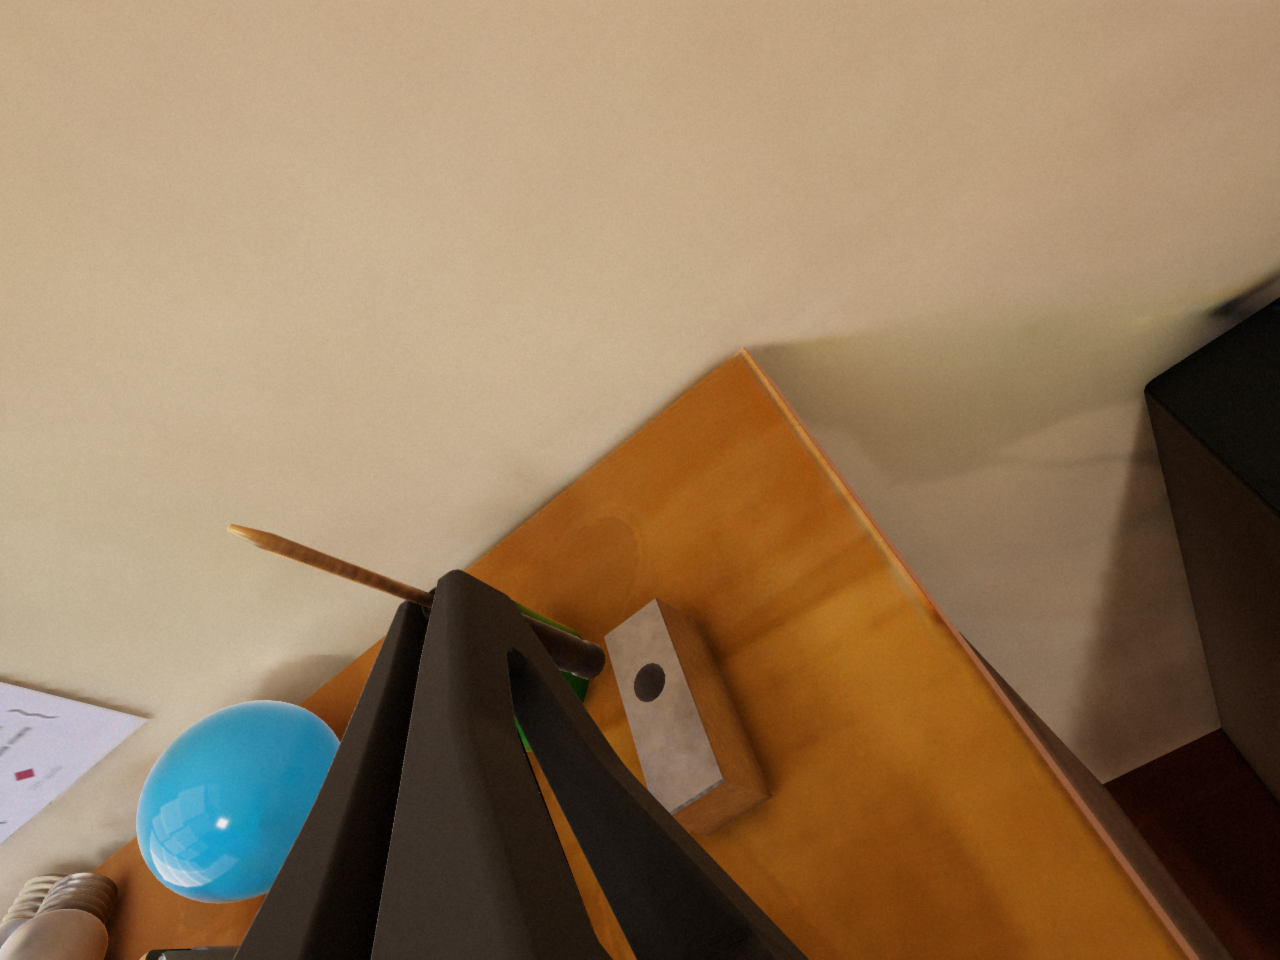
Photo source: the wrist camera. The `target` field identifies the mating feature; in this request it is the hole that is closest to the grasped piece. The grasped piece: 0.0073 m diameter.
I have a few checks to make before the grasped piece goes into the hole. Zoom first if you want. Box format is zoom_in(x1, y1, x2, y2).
zoom_in(510, 600, 740, 830)
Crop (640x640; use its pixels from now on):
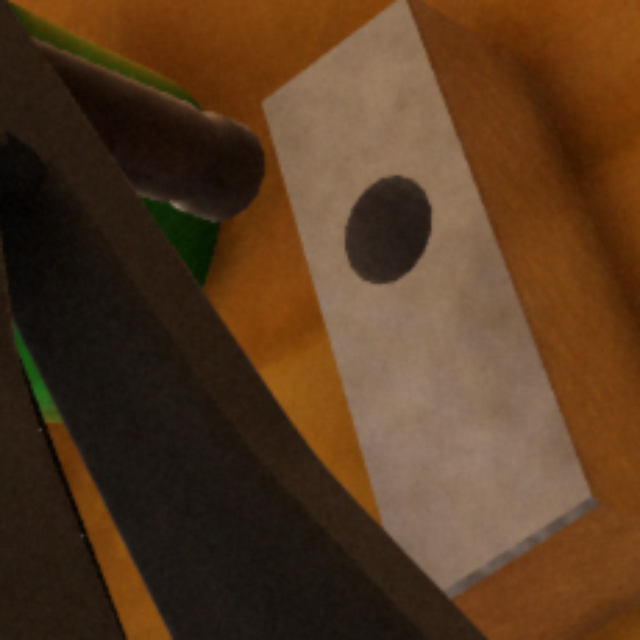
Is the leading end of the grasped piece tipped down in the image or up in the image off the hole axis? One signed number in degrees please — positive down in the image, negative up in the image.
-2
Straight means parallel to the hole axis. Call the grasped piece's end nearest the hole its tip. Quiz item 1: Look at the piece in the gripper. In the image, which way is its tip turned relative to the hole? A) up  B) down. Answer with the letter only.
A
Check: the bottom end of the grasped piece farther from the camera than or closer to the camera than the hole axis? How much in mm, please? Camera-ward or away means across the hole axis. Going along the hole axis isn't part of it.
0.1 mm farther
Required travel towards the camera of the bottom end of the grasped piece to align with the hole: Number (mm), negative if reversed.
0.1
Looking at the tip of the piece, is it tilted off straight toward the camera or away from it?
Away
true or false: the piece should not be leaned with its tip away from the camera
true
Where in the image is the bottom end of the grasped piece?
[227, 172]
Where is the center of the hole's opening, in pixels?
[387, 229]
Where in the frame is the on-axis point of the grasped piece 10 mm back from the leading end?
[153, 144]
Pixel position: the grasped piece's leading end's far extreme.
[190, 155]
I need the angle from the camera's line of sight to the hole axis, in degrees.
41
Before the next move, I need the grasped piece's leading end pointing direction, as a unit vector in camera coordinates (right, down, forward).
[0.47, 0.41, 0.78]
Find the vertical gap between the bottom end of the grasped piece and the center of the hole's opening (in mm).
19.1
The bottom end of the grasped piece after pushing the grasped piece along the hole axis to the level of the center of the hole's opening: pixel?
[381, 242]
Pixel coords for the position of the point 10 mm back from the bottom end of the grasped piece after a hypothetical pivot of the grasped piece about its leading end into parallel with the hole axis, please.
[135, 130]
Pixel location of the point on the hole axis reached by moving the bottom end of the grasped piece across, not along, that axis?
[235, 158]
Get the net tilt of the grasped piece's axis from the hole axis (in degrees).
12
